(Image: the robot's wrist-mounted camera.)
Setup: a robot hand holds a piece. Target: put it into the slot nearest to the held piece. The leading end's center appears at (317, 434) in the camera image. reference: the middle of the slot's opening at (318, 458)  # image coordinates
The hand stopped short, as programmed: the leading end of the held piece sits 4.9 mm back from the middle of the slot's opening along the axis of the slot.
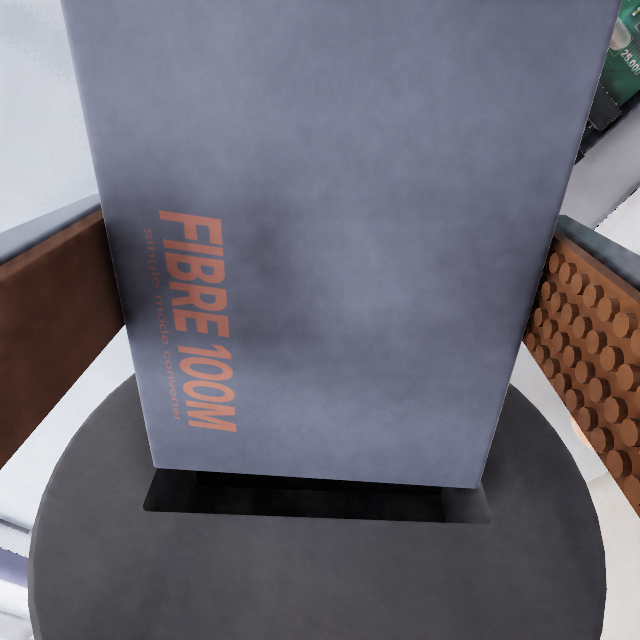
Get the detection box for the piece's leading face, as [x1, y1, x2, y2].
[151, 391, 480, 489]

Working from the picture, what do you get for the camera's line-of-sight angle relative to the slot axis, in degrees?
38°

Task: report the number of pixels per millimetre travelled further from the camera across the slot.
3.4

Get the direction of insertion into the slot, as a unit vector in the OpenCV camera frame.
[-0.01, 0.82, 0.58]

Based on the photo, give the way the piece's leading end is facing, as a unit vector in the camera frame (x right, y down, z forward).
[-0.03, 0.87, 0.50]

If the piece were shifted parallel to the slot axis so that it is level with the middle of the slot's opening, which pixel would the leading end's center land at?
(317, 448)

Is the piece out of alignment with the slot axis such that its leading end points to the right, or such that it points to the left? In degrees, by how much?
Left, 1°

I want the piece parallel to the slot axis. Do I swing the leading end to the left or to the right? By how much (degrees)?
Right, 1°

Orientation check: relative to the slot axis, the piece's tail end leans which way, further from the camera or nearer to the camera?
Further

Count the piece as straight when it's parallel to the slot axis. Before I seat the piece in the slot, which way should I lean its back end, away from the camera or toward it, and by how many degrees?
Toward the camera, by 5 degrees.

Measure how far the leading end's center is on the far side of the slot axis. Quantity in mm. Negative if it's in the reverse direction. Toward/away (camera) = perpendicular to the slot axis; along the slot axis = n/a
3.0

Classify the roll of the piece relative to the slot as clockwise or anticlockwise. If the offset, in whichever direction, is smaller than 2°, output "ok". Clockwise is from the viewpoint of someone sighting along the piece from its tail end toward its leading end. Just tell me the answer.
ok

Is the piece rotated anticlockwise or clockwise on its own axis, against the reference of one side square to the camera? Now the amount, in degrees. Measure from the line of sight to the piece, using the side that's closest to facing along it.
Clockwise, 1°
